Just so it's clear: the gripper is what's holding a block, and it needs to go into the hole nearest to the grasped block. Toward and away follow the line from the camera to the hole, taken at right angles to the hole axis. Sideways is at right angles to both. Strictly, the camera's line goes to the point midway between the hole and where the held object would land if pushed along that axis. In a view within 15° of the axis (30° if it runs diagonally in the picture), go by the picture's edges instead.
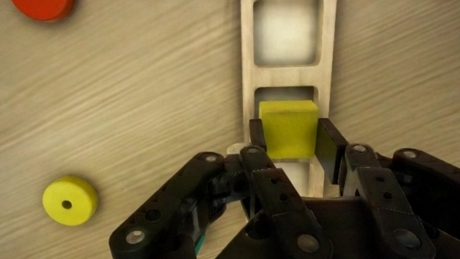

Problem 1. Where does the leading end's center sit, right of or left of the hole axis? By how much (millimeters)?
left, 2.7 mm
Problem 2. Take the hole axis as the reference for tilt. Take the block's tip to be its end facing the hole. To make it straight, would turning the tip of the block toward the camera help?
No
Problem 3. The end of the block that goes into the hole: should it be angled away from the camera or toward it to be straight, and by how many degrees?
Away from the camera, 6°
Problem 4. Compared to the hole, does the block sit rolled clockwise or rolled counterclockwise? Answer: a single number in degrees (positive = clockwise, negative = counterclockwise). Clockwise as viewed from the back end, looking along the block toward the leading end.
0
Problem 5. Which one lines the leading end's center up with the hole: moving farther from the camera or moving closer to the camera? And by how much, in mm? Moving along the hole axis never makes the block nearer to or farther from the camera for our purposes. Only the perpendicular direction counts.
closer, 2.1 mm
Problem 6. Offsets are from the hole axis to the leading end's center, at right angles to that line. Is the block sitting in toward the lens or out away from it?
out
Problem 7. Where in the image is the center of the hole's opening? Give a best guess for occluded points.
[285, 117]
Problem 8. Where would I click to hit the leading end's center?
[284, 124]
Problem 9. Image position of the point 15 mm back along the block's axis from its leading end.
[288, 134]
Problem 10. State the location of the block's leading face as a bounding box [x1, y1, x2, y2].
[258, 99, 311, 146]
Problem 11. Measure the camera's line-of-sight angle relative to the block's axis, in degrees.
25°
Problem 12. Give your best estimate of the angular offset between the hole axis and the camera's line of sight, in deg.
18°
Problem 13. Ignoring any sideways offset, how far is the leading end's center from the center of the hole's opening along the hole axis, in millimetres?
4.0 mm
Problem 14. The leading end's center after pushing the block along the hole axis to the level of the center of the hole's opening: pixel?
[283, 122]
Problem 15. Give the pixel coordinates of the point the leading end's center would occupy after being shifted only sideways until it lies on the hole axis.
[286, 119]
